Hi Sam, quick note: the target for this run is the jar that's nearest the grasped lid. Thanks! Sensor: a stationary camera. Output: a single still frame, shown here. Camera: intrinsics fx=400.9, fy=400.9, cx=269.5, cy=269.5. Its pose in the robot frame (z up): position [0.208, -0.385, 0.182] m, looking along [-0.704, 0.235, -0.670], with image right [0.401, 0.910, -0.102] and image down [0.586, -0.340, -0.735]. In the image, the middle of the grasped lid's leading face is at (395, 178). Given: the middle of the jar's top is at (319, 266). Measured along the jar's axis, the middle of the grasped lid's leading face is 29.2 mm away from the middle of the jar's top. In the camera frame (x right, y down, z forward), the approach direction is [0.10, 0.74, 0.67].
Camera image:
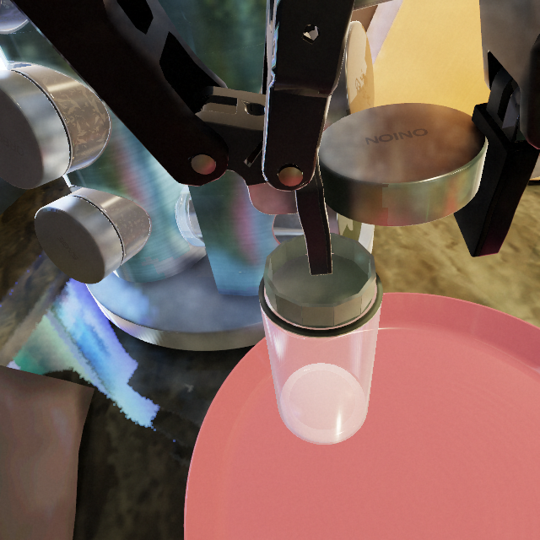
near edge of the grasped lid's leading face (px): (398, 227)
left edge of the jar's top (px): (264, 263)
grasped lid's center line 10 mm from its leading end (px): (396, 146)
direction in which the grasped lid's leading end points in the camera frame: [0.19, 0.70, 0.69]
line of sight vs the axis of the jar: 48 deg
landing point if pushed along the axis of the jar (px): (385, 256)
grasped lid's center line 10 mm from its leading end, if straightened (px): (399, 145)
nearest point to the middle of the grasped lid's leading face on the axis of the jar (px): (317, 190)
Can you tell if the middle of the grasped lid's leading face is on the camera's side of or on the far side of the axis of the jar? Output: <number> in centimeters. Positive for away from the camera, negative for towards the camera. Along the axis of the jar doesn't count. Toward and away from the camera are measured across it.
+0.66
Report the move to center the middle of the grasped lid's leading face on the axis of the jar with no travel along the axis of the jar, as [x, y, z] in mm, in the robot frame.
[-6.7, -21.6, 0.0]
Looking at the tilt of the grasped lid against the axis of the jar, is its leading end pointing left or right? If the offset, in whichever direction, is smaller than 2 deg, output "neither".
right
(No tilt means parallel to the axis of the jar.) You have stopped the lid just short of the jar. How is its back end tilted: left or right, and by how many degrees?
Left, 4°
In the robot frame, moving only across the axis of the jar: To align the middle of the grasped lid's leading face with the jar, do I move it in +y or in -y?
-y
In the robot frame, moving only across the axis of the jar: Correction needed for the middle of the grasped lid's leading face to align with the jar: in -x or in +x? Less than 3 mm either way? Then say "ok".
-x
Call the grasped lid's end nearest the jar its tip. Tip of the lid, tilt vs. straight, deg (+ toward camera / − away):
-3°
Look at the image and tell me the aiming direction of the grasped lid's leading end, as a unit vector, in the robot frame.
[0.00, 0.09, -1.00]
